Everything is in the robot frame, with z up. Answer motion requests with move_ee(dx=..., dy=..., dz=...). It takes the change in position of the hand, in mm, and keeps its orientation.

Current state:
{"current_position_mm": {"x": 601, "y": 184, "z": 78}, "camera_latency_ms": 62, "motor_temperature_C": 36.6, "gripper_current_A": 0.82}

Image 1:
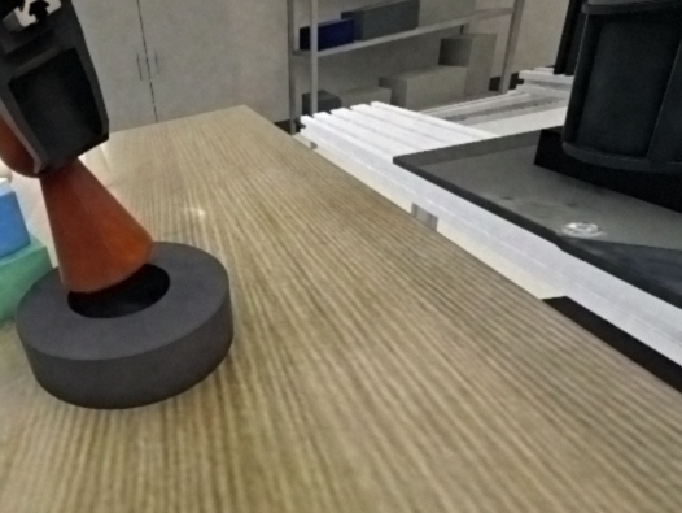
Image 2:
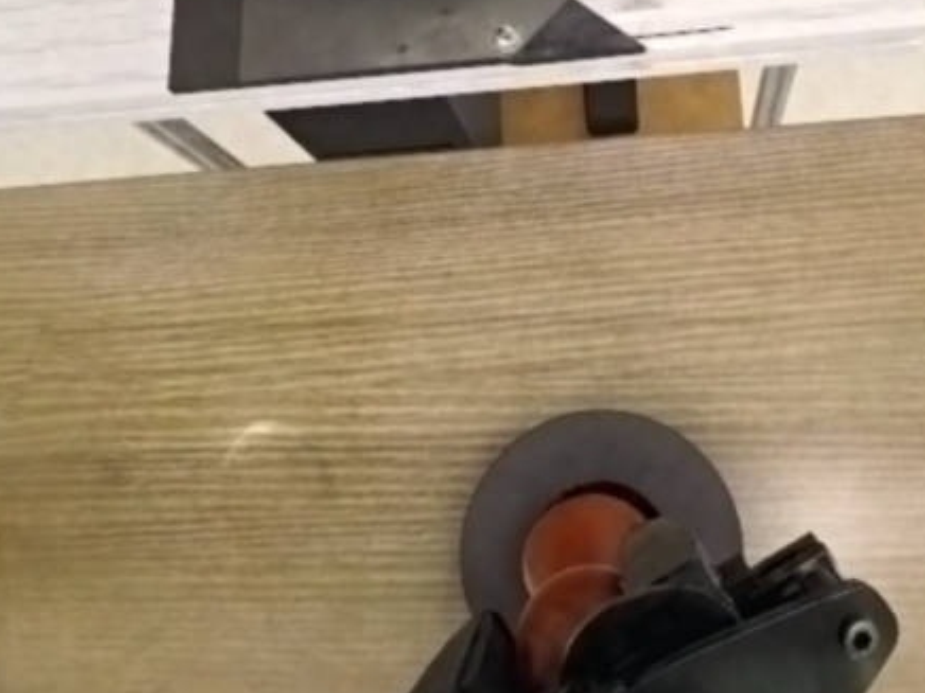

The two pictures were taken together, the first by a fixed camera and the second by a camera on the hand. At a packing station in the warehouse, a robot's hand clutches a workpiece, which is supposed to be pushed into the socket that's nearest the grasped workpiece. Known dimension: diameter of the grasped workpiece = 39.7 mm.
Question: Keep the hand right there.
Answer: move_ee(dx=0, dy=0, dz=0)
